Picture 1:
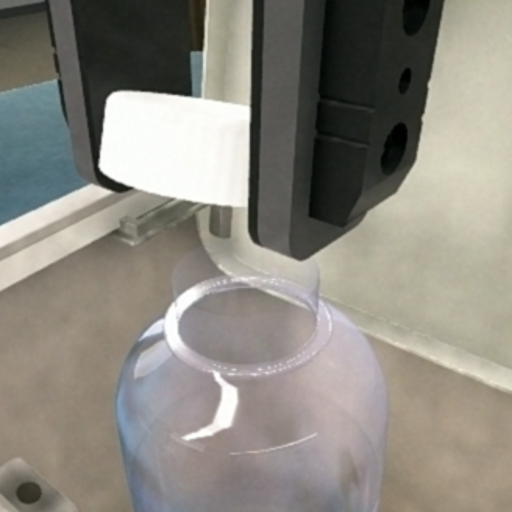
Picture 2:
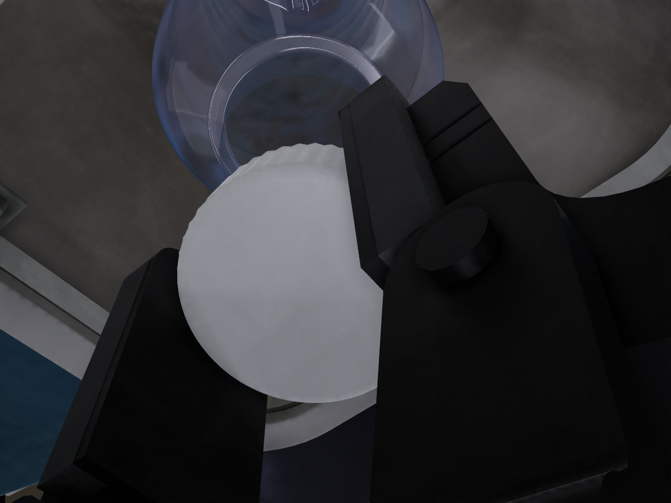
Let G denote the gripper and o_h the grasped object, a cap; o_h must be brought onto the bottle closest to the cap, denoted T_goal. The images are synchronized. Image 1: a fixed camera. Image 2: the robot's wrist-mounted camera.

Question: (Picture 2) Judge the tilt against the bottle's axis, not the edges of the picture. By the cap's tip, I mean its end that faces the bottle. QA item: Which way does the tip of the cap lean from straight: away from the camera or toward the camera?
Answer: The tip leans 15° away from the camera.

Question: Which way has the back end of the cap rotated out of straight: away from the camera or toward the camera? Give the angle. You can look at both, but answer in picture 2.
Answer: Toward the camera, 15°

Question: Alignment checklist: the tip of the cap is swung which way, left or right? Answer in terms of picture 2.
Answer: right

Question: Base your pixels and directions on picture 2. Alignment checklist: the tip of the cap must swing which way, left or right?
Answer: left

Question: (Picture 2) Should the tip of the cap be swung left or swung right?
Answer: It should be swung left.

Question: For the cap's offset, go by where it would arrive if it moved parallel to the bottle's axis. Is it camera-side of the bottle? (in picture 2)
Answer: No.

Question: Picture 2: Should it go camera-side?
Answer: Yes.

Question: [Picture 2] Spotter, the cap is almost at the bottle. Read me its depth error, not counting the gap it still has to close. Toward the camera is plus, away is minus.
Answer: -6 mm
